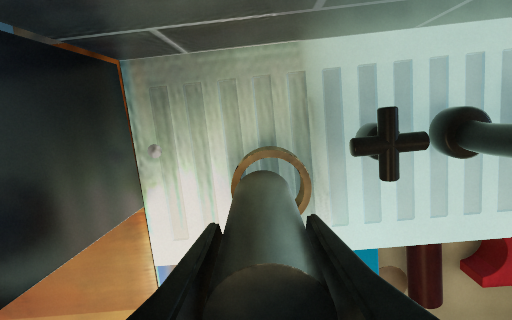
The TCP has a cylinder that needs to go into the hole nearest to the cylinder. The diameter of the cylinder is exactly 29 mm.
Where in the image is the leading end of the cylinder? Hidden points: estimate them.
(262, 198)

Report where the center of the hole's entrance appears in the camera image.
(271, 189)

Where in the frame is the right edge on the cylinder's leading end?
(292, 196)

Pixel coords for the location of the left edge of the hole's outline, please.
(238, 191)

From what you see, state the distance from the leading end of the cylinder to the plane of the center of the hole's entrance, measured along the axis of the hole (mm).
1.9

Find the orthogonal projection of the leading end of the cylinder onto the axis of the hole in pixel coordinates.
(271, 190)

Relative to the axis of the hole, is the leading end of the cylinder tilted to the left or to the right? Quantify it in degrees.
1° left

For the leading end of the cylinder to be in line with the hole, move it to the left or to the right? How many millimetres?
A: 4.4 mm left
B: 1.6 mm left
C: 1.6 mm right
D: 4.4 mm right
D

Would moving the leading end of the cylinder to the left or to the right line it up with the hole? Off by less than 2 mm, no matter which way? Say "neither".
Right

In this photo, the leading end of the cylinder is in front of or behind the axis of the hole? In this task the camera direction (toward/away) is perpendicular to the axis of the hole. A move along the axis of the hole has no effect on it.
Behind

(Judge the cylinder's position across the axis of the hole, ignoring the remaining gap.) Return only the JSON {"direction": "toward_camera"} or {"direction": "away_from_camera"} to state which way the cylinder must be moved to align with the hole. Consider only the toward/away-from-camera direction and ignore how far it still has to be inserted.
{"direction": "toward_camera"}

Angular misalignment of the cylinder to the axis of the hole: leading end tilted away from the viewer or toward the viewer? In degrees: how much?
1° toward
